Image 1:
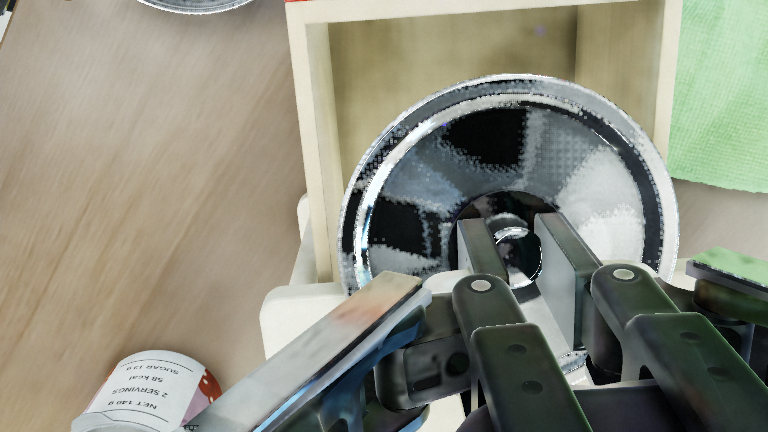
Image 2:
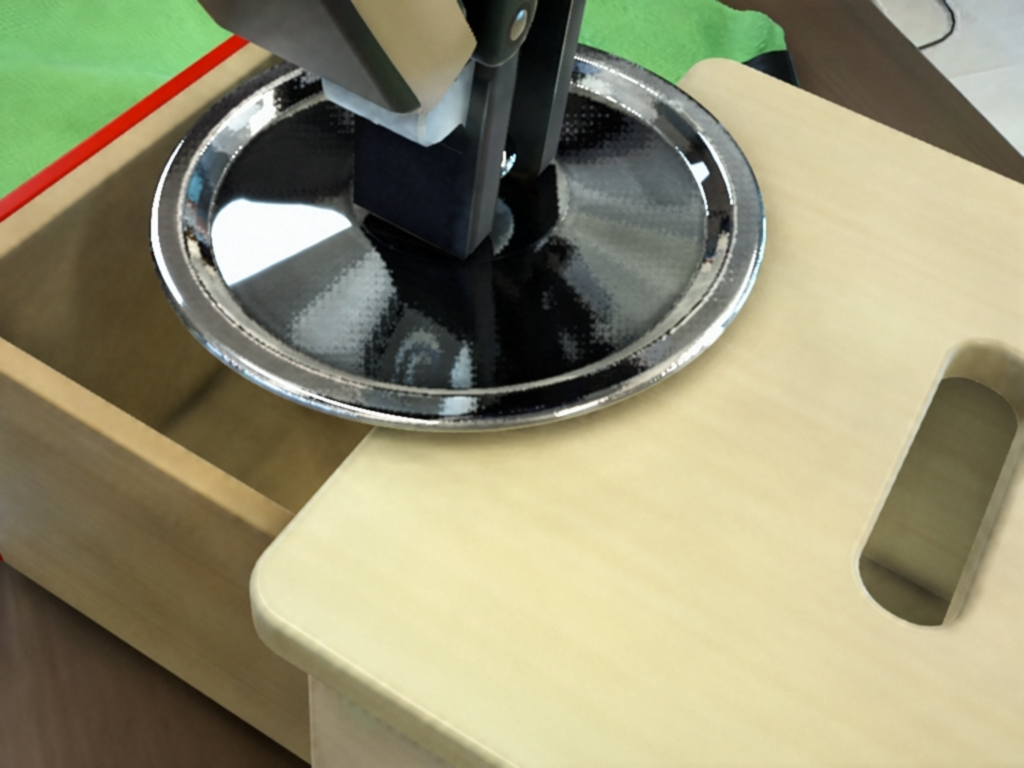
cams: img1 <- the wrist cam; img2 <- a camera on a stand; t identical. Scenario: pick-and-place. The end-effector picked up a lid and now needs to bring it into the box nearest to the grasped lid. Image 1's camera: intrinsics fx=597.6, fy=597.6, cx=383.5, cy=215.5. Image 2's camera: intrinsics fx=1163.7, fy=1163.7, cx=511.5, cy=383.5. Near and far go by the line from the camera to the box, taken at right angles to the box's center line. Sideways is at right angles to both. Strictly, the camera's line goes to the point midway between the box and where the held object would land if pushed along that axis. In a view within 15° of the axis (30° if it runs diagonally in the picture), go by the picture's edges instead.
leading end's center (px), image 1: (505, 245)
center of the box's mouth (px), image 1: (486, 198)
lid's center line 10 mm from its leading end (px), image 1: (512, 256)
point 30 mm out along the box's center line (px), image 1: (505, 234)
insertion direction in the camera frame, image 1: [-0.01, -0.36, 0.93]
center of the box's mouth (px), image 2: (403, 271)
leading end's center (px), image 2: (460, 207)
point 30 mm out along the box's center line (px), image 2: (413, 139)
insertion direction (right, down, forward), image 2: [-0.12, 0.62, 0.78]
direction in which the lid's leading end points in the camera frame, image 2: [-0.02, 0.67, 0.75]
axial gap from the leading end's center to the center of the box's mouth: 18.6 mm
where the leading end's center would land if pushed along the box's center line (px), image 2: (451, 284)
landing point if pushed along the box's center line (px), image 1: (493, 222)
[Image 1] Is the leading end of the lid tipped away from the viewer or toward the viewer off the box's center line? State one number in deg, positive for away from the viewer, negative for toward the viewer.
6
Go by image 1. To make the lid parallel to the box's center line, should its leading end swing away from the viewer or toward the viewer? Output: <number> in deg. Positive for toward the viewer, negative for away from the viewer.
6
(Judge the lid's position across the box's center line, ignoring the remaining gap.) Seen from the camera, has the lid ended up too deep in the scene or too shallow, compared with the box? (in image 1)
Too deep
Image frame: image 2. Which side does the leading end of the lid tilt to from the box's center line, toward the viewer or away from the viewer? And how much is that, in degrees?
3 degrees toward
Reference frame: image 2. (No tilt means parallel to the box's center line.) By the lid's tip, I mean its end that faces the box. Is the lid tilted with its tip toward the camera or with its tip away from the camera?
It's tilted 3° with its tip toward the camera.
